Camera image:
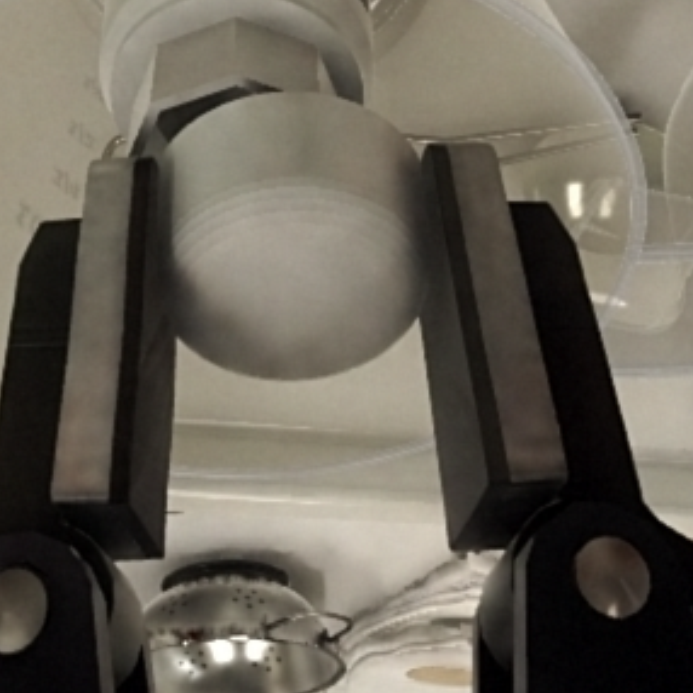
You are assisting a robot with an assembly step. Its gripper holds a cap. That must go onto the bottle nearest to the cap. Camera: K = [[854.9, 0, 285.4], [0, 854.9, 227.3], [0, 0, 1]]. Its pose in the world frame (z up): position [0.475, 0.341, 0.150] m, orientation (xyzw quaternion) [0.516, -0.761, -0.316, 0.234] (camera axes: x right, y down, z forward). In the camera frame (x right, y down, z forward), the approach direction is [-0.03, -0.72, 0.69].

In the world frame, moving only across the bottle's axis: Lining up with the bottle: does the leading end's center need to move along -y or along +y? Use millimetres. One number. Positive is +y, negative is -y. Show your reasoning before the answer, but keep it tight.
Move right ≈ -6.0 mm, along [-0.37, -0.93, 0.00]
Move farther from the camera ≈ -1.9 mm, along [-0.93, 0.37, 0.00]
y: -6.0 × -0.93 + -1.9 × 0.37 = 4.9 mm
Answer: 4.9
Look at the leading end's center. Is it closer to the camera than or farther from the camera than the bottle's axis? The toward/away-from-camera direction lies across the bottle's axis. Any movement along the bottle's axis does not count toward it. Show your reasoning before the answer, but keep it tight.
Leading end at [288, 207], bottle at [236, 166]
Gap along the axis ≈ 5.1 mm
Pushed straight on, it lands at [287, 177]
Its miss has a component of 12.0 px farther from the camera
Scale that way ≈ 6.21 px/mm
Offset = 12.0 / 6.21 = 1.9 mm
Answer: Farther
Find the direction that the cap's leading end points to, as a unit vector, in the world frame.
[-0.05, 0.02, -1.00]
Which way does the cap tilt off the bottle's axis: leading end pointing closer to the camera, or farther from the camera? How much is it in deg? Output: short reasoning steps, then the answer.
If it were straight, the cap would be seen about 45° from end-on
It's seen about 42° from end-on
Its back end leans 45 - 42 = 3° closer to the camera, so its leading end points farther from the camera
Answer: Farther, 3 deg
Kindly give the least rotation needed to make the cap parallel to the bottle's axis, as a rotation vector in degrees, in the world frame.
[-1, -3, 0]
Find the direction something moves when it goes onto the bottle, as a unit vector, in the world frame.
[0.00, 0.00, -1.00]
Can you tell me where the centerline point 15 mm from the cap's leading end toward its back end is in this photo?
[293, 304]
